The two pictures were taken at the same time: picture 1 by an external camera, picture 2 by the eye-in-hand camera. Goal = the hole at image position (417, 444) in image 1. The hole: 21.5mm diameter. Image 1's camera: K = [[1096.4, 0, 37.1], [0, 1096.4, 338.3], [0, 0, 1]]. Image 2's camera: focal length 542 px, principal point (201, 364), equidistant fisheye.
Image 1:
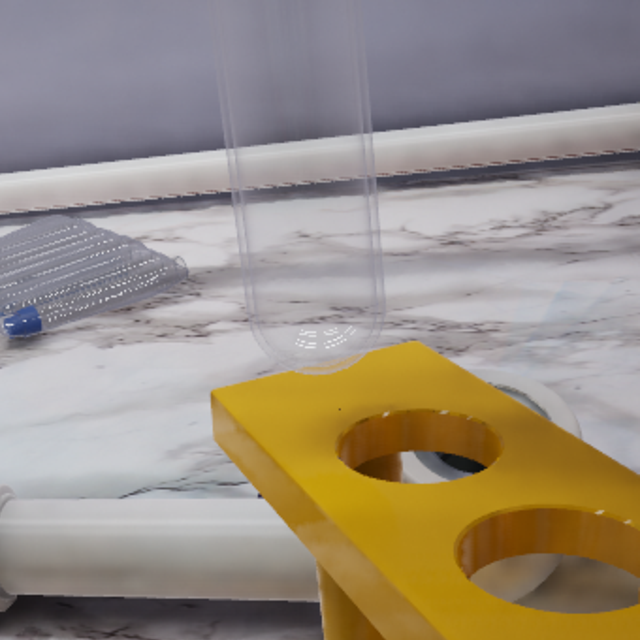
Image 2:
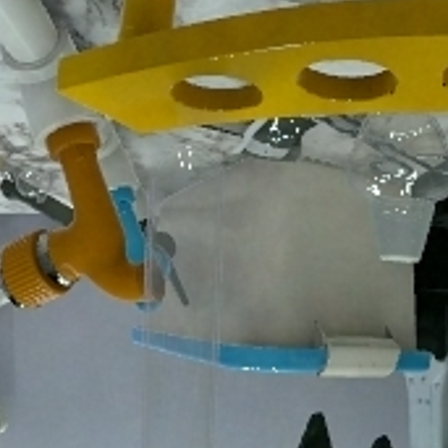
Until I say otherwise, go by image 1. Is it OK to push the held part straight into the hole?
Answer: Not yet. Move the held part 12.5 mm right and 7.1 mm toward the camera. Then guide it straight in.
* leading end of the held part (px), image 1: (321, 368)
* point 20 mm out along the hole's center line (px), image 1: (409, 313)
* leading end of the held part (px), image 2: (188, 145)
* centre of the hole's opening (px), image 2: (216, 95)
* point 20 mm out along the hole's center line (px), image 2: (212, 172)
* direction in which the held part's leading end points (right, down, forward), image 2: [0.04, -0.99, -0.11]
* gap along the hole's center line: 9.5 mm
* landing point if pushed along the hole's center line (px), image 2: (190, 112)
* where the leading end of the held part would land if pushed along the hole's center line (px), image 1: (326, 426)
